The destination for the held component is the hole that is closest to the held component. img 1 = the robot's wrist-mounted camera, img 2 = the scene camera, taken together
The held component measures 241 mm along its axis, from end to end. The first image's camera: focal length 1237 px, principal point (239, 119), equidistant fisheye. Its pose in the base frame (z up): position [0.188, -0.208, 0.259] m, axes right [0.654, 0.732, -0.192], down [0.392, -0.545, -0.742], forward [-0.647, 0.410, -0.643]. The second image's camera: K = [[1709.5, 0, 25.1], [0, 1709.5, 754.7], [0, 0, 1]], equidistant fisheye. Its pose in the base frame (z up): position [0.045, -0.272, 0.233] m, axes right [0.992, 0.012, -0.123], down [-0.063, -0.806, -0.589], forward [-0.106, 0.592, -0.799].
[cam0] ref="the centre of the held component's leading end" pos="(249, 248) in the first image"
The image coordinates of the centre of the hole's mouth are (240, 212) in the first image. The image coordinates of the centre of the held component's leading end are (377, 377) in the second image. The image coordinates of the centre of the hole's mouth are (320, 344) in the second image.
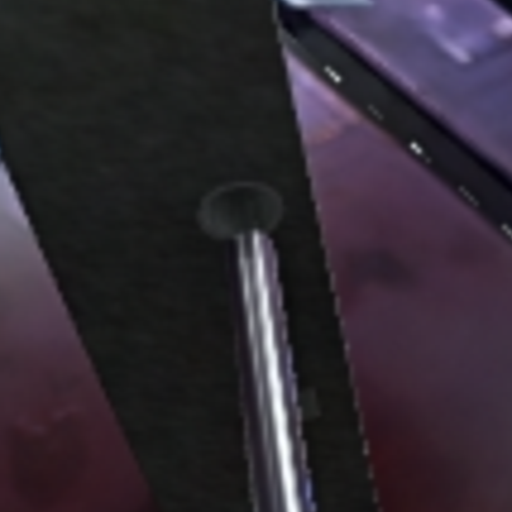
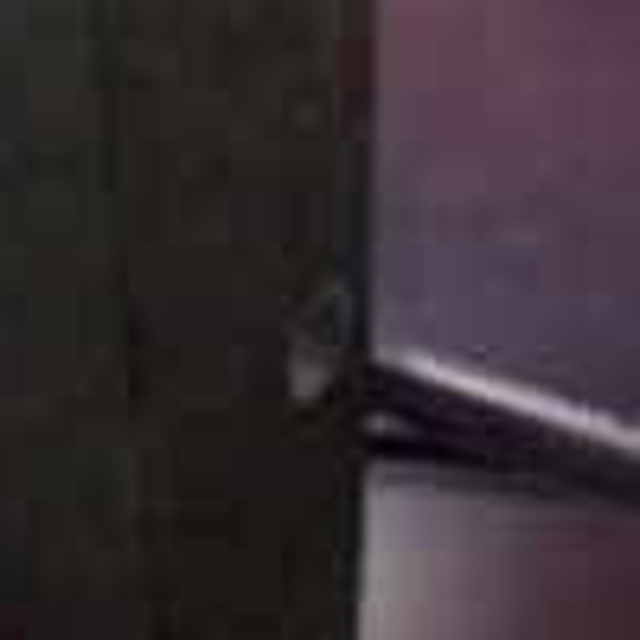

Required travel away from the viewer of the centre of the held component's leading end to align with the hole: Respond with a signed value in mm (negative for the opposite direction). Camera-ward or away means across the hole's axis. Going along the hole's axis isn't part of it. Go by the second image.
-1.5
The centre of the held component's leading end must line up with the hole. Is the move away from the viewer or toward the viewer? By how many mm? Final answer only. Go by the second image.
1.5 mm toward
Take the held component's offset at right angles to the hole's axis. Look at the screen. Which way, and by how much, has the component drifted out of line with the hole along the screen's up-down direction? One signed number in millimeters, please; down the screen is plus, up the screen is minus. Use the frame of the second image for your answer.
+1.4 mm
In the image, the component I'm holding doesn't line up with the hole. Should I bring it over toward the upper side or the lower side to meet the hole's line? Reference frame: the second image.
upper
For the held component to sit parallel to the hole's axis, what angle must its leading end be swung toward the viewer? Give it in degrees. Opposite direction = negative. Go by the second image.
2
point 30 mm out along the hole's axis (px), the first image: (268, 348)
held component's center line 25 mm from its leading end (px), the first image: (268, 360)
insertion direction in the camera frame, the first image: [-0.14, -0.63, 0.77]
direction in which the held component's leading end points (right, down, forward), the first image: [-0.11, -0.60, 0.79]
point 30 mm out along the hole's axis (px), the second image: (580, 438)
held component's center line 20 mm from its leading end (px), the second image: (549, 437)
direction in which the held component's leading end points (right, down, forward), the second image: [-0.80, -0.38, 0.46]
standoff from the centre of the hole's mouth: 6.7 mm
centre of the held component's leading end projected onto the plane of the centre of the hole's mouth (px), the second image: (321, 358)
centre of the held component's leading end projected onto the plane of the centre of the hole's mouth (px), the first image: (243, 220)
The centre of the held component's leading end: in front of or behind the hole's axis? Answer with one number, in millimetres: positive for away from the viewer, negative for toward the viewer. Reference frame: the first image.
2.0
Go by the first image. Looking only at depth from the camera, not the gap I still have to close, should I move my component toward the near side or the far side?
Toward the near side.
